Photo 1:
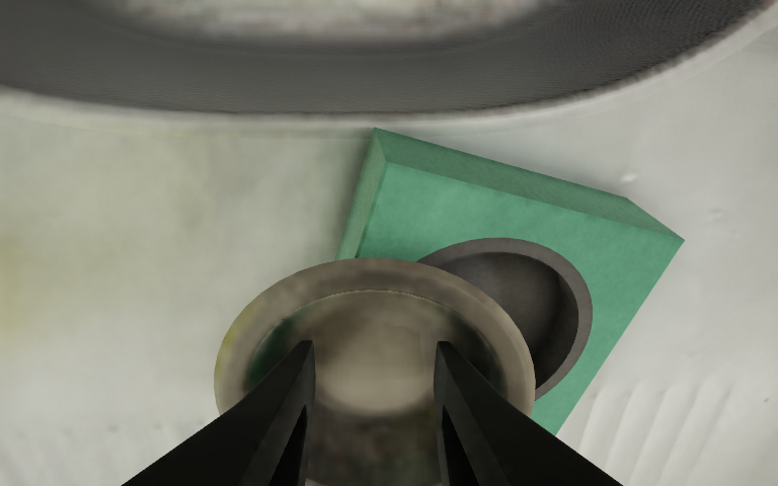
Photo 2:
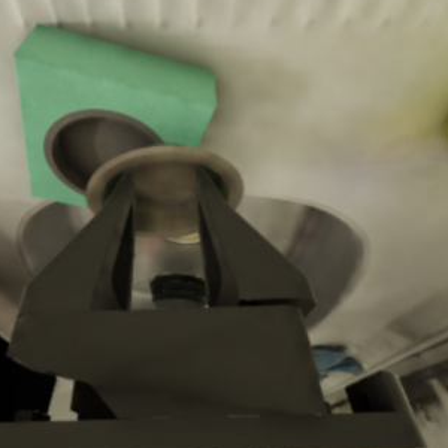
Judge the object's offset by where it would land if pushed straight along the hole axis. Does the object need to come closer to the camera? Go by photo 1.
No.

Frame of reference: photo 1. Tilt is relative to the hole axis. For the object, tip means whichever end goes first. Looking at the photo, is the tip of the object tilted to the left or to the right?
To the right.

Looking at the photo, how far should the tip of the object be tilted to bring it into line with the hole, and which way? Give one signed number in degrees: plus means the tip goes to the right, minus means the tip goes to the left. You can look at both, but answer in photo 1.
-5°

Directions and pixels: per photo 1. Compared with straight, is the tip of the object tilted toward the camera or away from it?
The tip is tilted 6° away from the camera.

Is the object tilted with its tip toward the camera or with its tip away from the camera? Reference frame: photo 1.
It's tilted 6° with its tip away from the camera.

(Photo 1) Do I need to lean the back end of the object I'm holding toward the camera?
No.

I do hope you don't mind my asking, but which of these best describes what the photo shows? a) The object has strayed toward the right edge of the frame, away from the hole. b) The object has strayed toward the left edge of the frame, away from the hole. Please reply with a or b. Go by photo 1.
b
